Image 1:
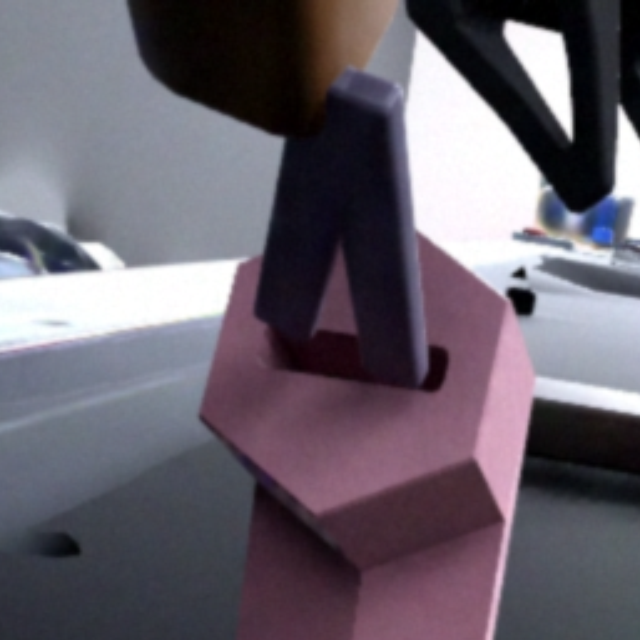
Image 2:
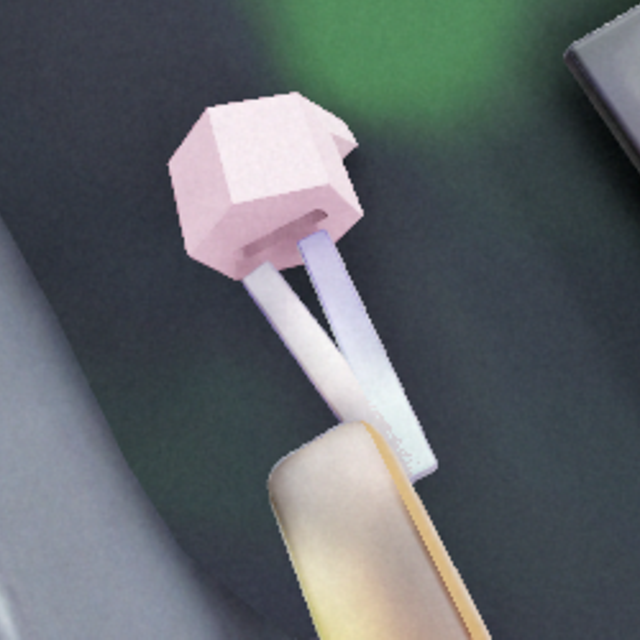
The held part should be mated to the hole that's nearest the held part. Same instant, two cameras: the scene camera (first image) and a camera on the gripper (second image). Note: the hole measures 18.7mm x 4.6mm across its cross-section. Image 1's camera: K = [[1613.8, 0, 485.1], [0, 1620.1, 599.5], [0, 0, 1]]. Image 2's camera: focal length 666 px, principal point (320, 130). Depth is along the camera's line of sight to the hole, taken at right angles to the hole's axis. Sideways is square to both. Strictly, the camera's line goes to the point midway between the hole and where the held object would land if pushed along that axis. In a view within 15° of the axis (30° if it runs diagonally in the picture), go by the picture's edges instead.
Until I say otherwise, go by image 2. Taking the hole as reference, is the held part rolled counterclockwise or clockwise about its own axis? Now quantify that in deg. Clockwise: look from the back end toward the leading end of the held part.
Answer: 11° clockwise
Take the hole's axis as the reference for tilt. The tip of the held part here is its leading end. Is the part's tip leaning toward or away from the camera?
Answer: It's leaning away from the camera.
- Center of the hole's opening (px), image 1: (352, 357)
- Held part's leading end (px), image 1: (341, 347)
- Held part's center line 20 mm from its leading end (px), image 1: (333, 236)
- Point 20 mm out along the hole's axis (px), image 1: (297, 265)
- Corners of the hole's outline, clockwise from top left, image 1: (265, 321), (451, 348), (441, 393), (254, 366)
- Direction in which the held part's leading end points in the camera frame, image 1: [-0.05, 0.31, 0.95]
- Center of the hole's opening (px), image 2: (278, 235)
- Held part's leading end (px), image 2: (283, 252)
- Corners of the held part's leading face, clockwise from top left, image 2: (237, 272), (324, 224), (328, 233), (243, 280)
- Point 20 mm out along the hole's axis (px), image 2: (311, 342)
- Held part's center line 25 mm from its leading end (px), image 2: (345, 376)
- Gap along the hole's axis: 0.33 cm
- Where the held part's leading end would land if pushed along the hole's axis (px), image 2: (279, 236)
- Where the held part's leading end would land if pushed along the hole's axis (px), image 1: (349, 361)
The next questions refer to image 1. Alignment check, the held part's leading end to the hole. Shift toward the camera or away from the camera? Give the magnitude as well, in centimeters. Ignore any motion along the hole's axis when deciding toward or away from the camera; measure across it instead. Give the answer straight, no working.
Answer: 0.02 cm away
